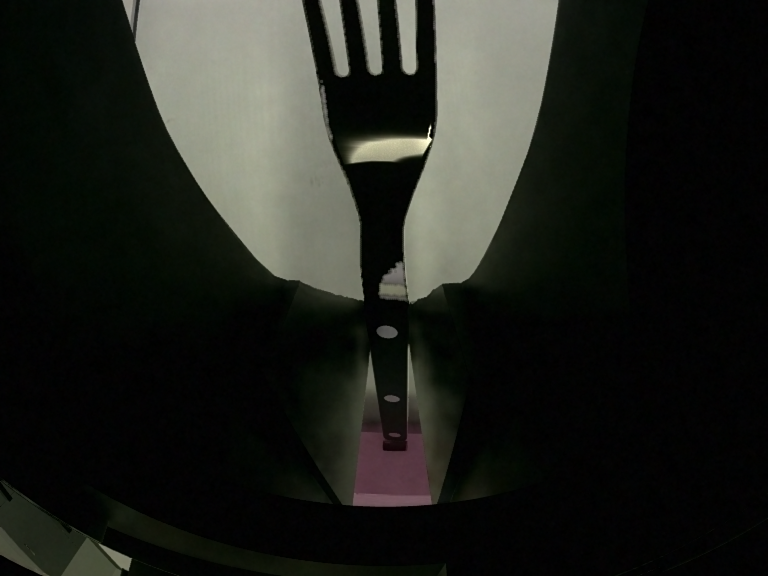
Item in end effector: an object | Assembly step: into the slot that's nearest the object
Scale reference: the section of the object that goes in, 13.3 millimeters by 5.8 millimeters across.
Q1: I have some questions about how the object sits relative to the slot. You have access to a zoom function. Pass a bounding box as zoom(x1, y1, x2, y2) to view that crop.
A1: zoom(340, 370, 440, 470)
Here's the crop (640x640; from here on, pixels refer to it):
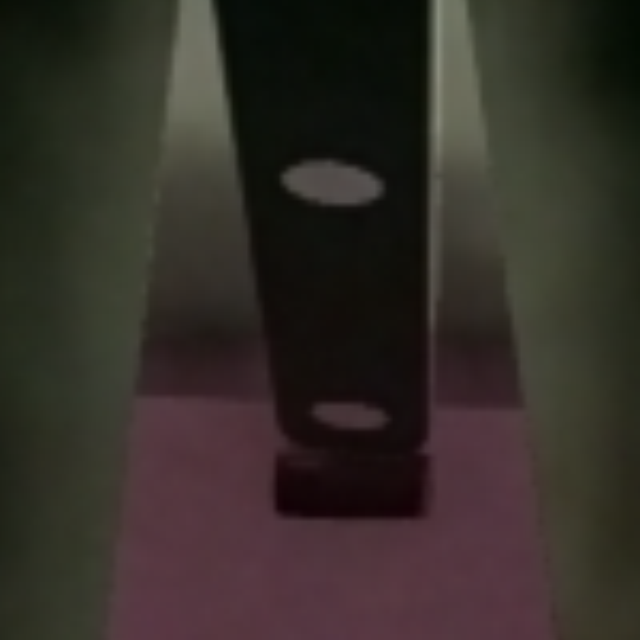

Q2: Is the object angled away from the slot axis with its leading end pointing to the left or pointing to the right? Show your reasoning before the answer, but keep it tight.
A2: Leading end at (356, 430)
50 mm back along its center line: (342, 199)
If it were straight, that would be at (393, 141)
The difference has a component of 43.2 px to the left
At about 14.57 px/mm, that's 43.2 / 14.57 = 3.0 mm
Its back end leans asin(3.0 / 50) = 3° that way, so its leading end points to the right
Final answer: Right

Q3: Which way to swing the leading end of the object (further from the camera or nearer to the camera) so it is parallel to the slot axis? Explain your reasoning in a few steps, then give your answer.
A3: Leading end at (356, 430)
50 mm back along its center line: (342, 199)
If it were straight, that would be at (393, 141)
The difference has a component of 60.6 px nearer to the camera
At about 12.34 px/mm, that's 60.6 / 12.34 = 4.9 mm
Its back end leans asin(4.9 / 50) = 6° that way, so its leading end points further from the camera
Final answer: Nearer
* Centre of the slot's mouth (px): (352, 484)
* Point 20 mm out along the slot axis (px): (364, 396)
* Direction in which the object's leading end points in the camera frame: [0.05, 0.69, 0.73]
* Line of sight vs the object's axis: 19 deg
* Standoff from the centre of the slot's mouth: 12.3 mm
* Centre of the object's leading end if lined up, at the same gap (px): (360, 431)
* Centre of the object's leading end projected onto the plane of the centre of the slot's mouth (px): (349, 483)
